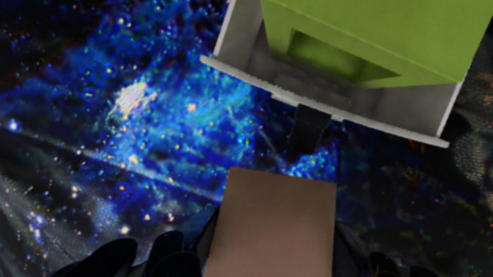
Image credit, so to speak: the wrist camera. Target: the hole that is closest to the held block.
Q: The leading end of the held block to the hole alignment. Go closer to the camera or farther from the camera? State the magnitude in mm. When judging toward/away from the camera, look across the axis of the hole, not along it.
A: Unclear from this view: somewhere between 1.0 mm closer and 10.0 mm farther. I'd look again from closer, or from another side.
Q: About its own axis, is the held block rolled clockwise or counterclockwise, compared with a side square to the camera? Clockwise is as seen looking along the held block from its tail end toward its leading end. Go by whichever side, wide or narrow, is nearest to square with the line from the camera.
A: clockwise
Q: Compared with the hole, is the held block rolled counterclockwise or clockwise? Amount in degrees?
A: 2.9° counterclockwise
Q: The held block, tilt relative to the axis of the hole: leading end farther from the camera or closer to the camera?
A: farther
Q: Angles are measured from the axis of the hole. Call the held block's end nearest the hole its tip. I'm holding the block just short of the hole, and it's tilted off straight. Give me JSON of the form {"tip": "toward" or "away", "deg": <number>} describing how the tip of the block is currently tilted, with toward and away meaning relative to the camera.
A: {"tip": "away", "deg": 23.3}
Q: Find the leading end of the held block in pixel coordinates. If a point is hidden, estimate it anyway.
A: [280, 175]
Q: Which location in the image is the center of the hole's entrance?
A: [331, 62]
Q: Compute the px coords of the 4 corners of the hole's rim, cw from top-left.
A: [291, 27], [402, 75], [354, 83], [286, 54]
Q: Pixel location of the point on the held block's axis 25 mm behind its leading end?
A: [273, 216]
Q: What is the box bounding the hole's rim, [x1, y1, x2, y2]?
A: [286, 27, 402, 83]
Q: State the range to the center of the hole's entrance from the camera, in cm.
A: 13.3 cm
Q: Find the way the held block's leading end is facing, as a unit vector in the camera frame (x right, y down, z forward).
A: [0.15, -0.93, 0.35]
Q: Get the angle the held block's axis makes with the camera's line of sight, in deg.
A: 88.2
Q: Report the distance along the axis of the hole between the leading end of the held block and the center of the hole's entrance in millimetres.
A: 83.0 mm
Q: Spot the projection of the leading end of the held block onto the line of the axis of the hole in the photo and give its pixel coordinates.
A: [284, 176]
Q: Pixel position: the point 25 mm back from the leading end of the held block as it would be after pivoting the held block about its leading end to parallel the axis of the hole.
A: [266, 208]
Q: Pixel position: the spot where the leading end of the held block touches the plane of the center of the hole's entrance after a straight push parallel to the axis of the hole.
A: [326, 60]
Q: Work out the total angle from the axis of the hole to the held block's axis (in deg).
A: 27.2
